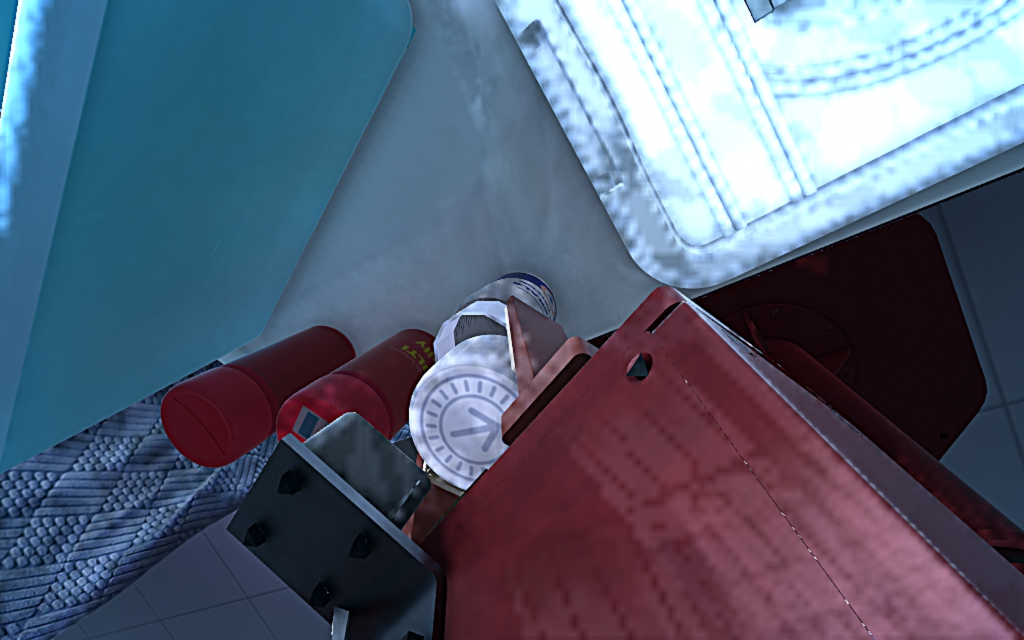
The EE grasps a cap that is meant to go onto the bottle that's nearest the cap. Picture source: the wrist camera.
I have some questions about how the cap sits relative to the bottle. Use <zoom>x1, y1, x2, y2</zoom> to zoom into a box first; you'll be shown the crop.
<zoom>380, 240, 640, 500</zoom>
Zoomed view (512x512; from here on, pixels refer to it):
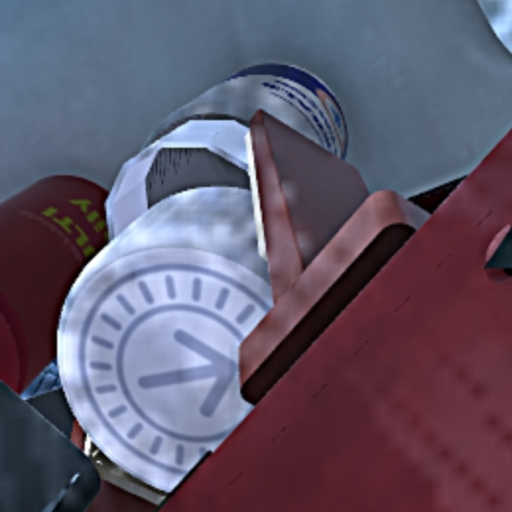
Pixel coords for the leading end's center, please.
(230, 309)
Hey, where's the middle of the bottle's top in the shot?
(191, 228)
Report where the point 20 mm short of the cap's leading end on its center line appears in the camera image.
(195, 363)
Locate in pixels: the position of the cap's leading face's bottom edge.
(230, 423)
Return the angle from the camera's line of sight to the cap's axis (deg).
30°
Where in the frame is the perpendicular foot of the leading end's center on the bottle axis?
(138, 286)
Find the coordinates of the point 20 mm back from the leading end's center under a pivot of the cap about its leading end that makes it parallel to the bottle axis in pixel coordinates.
(195, 365)
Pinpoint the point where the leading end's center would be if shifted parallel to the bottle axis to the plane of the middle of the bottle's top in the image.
(268, 246)
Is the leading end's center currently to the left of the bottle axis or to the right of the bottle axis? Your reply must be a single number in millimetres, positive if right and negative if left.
17.5
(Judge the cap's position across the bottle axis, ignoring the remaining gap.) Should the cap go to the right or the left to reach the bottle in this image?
The left
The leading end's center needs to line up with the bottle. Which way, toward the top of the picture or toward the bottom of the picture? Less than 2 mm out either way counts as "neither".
up
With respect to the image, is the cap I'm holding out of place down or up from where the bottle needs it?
down
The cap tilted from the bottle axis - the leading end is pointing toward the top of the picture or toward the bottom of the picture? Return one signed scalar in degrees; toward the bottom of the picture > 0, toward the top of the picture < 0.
1
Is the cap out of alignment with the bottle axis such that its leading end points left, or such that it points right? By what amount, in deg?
0°
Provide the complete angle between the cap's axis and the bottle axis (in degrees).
1°
